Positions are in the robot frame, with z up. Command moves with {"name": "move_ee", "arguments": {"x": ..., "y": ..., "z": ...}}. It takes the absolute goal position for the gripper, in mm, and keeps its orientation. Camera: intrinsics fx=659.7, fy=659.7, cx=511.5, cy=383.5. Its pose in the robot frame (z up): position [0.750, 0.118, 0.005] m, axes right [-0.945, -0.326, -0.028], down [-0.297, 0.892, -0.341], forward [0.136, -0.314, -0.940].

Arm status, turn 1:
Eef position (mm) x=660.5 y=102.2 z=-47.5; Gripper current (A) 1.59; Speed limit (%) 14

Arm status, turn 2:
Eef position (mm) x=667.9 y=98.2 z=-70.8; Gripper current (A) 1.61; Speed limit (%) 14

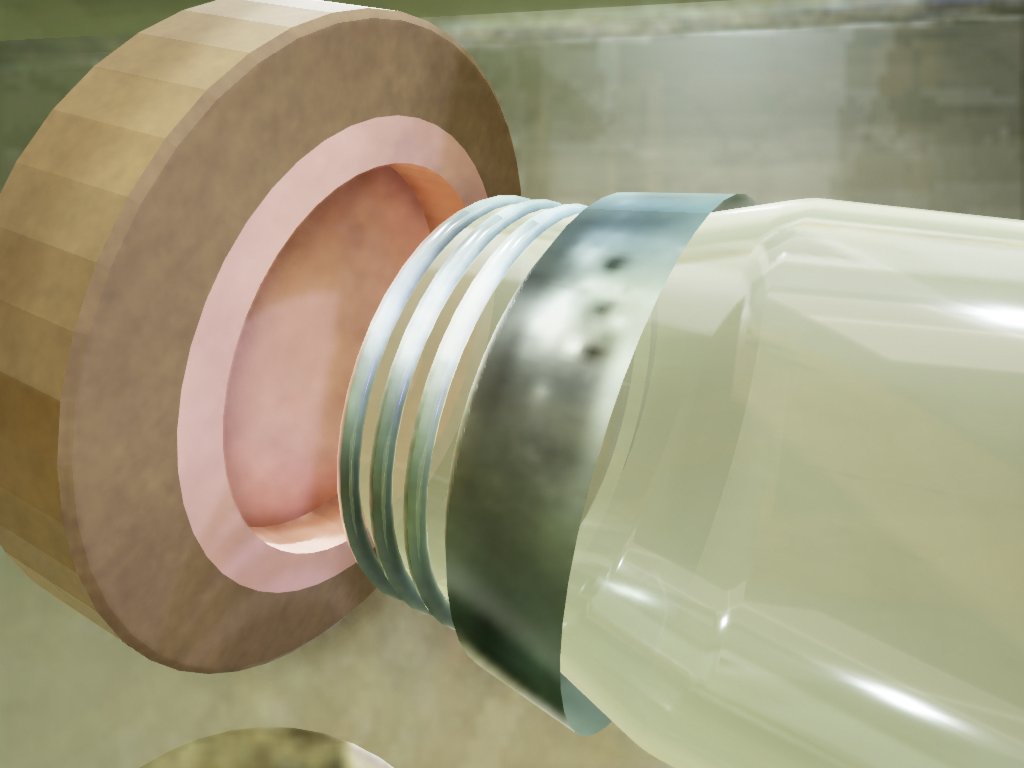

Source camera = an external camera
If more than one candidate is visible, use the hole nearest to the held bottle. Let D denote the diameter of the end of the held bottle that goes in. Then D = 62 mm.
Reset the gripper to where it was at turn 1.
{"name": "move_ee", "arguments": {"x": 660.5, "y": 102.2, "z": -47.5}}
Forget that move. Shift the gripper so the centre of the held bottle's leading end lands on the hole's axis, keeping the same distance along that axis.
{"name": "move_ee", "arguments": {"x": 667.9, "y": 98.4, "z": -70.7}}
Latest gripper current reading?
1.61 A
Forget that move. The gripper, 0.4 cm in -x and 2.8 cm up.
{"name": "move_ee", "arguments": {"x": 663.9, "y": 98.2, "z": -42.8}}
